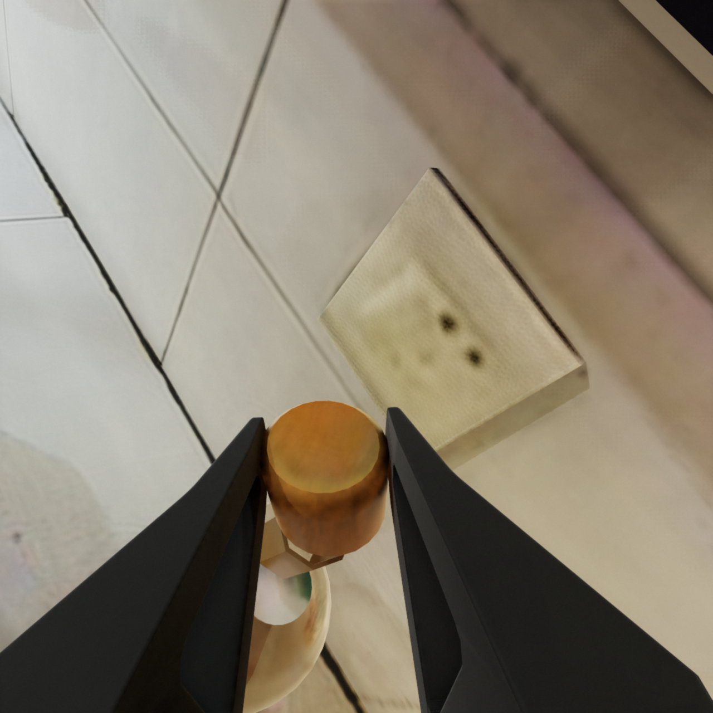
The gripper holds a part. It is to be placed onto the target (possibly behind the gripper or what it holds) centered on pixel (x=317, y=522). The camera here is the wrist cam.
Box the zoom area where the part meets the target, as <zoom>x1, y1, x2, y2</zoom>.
<zoom>210, 380, 480, 650</zoom>
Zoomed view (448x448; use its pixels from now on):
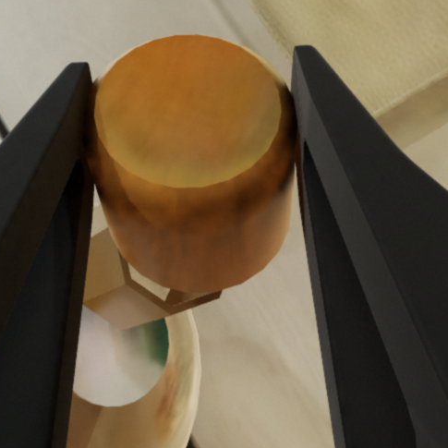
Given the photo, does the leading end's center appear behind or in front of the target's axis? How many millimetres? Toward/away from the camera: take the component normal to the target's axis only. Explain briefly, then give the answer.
Leading end at (199, 198), target at (178, 236)
Gap along the axis ≈ 19.6 mm
Pushed straight on, it lands at (155, 222)
Its miss has a component of 15.9 px toward the viewer
Scale that way ≈ 4.52 px/mm
Offset = 15.9 / 4.52 = 3.5 mm
So: in front, 3.5 mm
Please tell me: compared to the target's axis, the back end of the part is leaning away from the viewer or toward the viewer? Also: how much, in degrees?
toward, 18°
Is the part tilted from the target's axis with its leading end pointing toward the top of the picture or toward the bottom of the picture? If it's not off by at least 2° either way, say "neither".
down
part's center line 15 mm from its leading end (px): (199, 152)
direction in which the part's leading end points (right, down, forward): [-0.04, 0.75, 0.67]
